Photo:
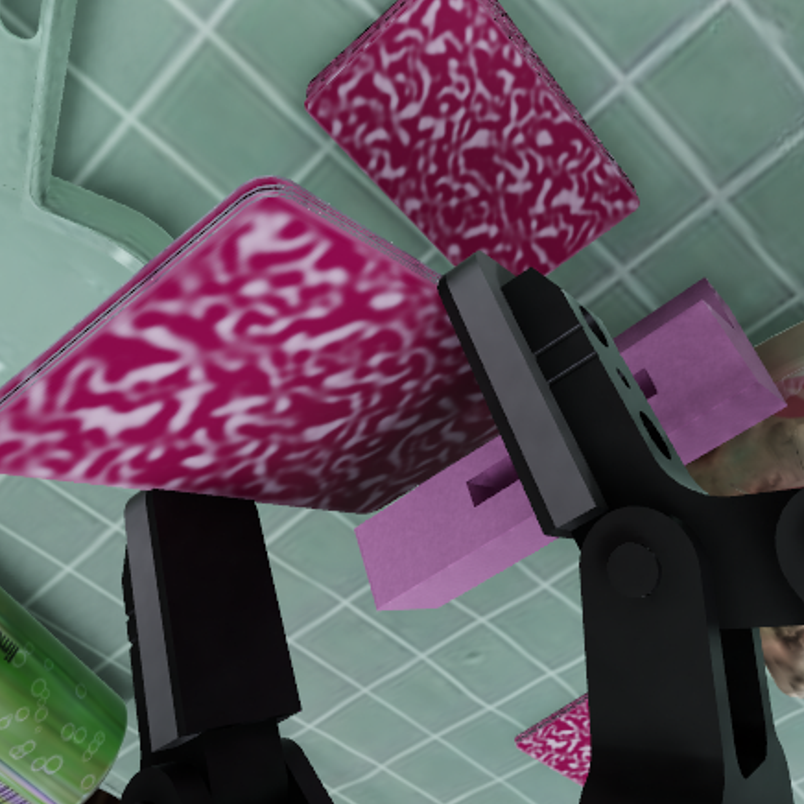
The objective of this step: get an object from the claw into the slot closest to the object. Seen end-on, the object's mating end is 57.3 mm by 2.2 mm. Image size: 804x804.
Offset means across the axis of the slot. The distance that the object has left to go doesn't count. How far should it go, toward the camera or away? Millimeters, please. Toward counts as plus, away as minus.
-13.9 mm
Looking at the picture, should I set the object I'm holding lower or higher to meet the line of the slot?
higher
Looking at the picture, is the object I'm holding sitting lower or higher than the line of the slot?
lower
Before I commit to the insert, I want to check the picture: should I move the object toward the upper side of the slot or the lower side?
Move it toward the upper side in the picture.
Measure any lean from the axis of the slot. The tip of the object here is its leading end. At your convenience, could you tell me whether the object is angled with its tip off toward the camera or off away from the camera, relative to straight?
Away
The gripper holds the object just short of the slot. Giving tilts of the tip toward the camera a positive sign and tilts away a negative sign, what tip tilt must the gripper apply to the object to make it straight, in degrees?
+4°
